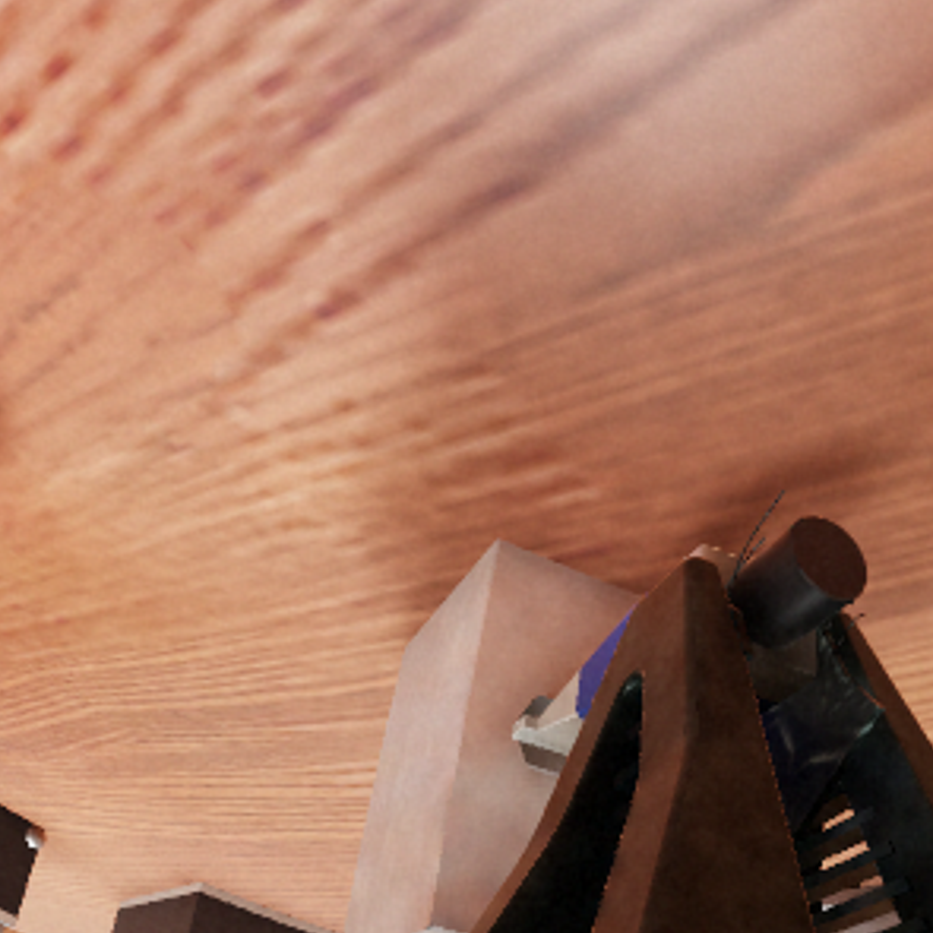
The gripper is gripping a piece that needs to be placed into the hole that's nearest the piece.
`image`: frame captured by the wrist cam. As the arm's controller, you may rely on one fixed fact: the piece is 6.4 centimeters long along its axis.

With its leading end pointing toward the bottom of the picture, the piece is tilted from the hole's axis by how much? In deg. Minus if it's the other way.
1

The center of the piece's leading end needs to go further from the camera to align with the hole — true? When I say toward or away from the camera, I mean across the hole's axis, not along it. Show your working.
Leading end at [576, 752], hole at [582, 746]
Gap along the axis ≈ 1.9 mm
Pushed straight in, it lands at [571, 755]
Its miss has a component of 14.9 px nearer to the camera
Scale that way ≈ 5.22 px/mm
Offset = 14.9 / 5.22 = 2.9 mm
Final answer: yes

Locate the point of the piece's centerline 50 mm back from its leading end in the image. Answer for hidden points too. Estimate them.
[759, 613]

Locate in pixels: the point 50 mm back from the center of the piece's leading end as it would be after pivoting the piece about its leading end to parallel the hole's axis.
[765, 619]
